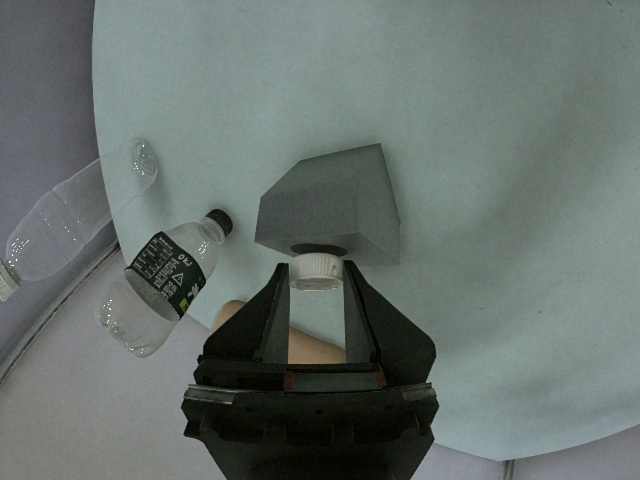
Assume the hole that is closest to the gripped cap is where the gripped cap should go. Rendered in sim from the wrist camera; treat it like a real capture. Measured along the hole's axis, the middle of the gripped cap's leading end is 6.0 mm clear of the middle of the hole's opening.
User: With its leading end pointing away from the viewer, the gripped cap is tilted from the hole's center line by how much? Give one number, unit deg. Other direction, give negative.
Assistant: 8

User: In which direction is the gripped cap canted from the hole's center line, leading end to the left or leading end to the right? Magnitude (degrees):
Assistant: 5° left

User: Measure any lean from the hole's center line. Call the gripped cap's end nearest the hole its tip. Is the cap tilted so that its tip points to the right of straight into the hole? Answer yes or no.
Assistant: no

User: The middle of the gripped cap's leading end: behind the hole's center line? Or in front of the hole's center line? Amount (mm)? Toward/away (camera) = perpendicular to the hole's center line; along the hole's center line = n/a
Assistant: Unclear from this view: probably between 3.0 mm in front and 8.0 mm behind. A closer look or another angle would help.

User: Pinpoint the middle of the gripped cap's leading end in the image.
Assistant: [315, 260]

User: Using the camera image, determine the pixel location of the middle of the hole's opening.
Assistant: [319, 251]

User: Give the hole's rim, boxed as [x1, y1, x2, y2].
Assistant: [290, 243, 348, 257]

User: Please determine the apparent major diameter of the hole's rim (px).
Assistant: 58

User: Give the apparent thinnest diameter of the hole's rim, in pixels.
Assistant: 14

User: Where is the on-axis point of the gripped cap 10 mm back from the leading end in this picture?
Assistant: [316, 277]

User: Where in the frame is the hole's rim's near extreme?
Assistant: [319, 243]

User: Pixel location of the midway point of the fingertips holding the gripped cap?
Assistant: [316, 282]

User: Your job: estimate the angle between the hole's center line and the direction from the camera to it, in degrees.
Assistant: 77

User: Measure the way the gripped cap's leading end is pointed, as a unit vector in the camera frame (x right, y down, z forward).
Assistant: [-0.02, -0.92, 0.40]

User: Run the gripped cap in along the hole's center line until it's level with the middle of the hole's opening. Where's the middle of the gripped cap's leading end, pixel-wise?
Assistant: [316, 250]

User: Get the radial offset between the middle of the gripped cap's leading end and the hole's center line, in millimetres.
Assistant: 1.6

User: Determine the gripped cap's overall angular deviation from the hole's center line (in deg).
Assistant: 10
